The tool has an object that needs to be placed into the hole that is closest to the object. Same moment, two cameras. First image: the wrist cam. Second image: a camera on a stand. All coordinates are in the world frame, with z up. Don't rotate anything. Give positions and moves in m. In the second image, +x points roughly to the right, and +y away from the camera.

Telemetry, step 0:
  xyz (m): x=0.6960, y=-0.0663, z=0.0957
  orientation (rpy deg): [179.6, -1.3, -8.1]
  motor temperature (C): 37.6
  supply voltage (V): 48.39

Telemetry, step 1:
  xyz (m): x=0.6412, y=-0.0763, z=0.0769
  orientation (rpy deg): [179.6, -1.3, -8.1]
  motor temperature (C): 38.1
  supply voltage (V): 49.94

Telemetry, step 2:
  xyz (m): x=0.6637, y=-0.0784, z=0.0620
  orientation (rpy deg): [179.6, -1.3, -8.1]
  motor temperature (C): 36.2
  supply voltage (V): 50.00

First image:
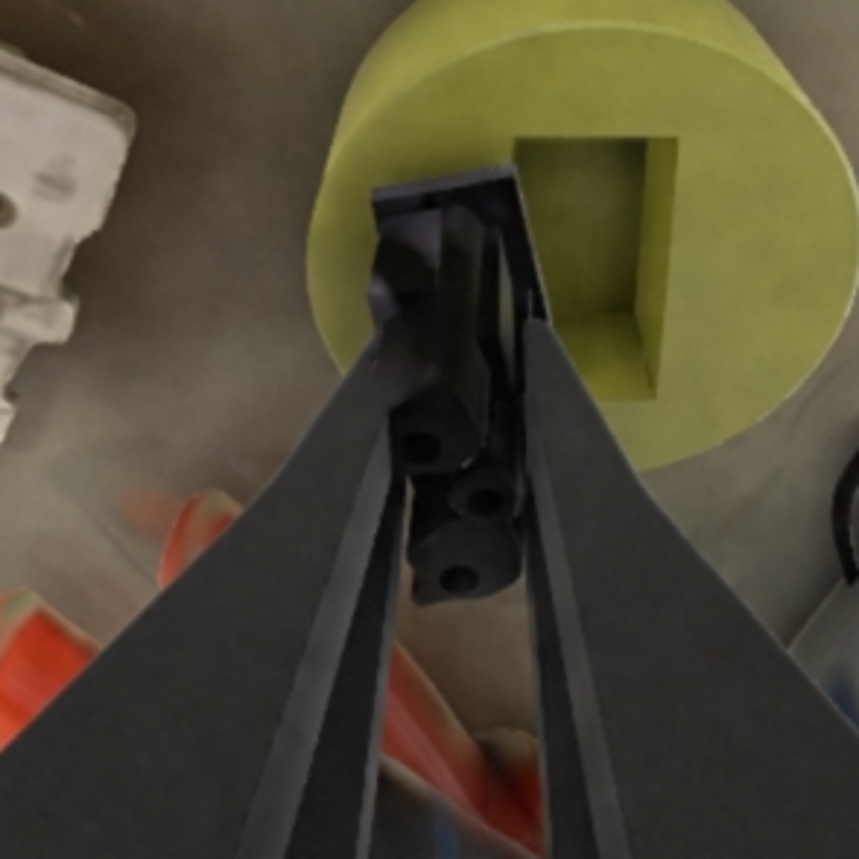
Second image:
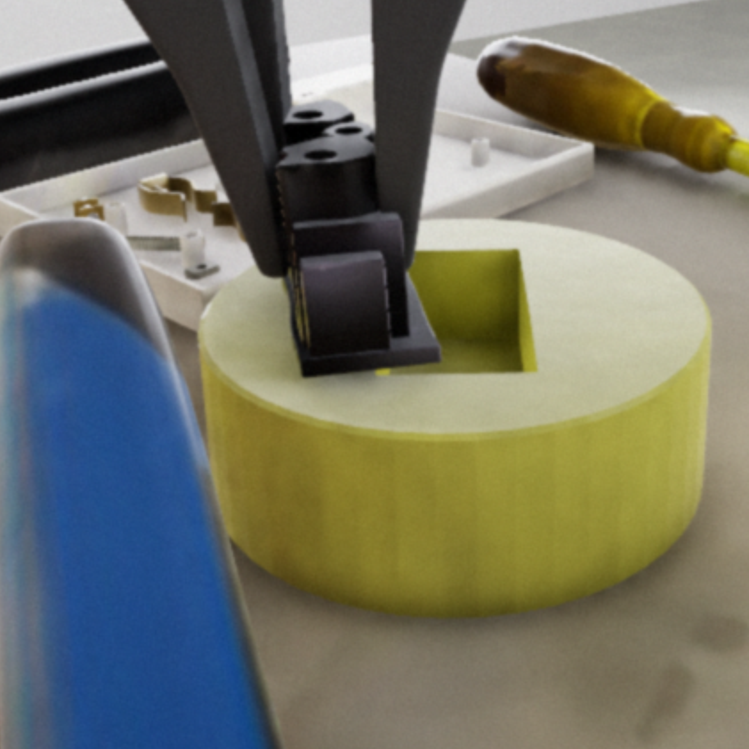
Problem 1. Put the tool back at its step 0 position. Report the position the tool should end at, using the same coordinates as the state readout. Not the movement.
x=0.6960, y=-0.0663, z=0.0957

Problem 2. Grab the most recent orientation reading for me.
[179.6, -1.3, -8.1]

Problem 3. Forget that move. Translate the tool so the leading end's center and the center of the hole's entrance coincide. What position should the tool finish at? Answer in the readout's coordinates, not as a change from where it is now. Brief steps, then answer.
Now at x=0.6637, y=-0.0784, z=0.0620
Move by x=0.0152, y=0.0003, z=-0.0011
x: 0.6637 + 0.0152 = 0.6789
y: -0.0784 + 0.0003 = -0.0781
z: 0.0620 - 0.0011 = 0.0609
Answer: x=0.6789, y=-0.0781, z=0.0609

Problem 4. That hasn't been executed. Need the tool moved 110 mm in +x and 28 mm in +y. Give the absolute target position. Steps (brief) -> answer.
Now at x=0.6637, y=-0.0784, z=0.0620
Move by x=0.1100, y=0.0280, z=0.0000
x: 0.6637 + 0.1100 = 0.7737
y: -0.0784 + 0.0280 = -0.0504
z: 0.0620 + 0.0000 = 0.0620
Answer: x=0.7737, y=-0.0504, z=0.0620
